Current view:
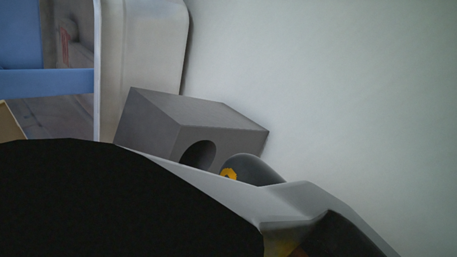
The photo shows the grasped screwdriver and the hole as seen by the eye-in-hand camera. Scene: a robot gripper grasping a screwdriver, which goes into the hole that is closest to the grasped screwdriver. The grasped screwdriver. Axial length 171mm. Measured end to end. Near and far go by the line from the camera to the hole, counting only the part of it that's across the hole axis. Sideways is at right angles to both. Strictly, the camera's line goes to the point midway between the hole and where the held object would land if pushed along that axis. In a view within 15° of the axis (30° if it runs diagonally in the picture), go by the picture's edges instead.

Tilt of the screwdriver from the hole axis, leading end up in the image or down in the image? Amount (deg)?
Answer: 10° up

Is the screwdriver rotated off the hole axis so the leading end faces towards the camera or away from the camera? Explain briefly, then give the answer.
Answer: If it were straight, the screwdriver would be seen about 60° from end-on
It's seen about 54° from end-on
Its tail end leans 60 - 54 = 6° towards the camera, so its leading end points away from the camera
So: Away

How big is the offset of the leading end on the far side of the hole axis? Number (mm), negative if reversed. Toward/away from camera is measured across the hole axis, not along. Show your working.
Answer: Leading end at (232, 166), hole at (197, 160)
Gap along the axis ≈ 21.0 mm
Pushed straight in, it lands at (191, 134)
Its miss has a component of 21.4 px towards the camera
Scale that way ≈ 1.66 px/mm
Offset = 21.4 / 1.66 = 12.9 mm
So: -12.9

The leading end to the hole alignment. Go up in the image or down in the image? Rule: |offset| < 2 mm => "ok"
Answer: Down
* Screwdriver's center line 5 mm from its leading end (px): (241, 176)
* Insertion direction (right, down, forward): [-0.68, -0.46, 0.57]
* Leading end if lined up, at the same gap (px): (235, 192)
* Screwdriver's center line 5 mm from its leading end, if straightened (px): (244, 174)
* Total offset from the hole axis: 14.3 mm
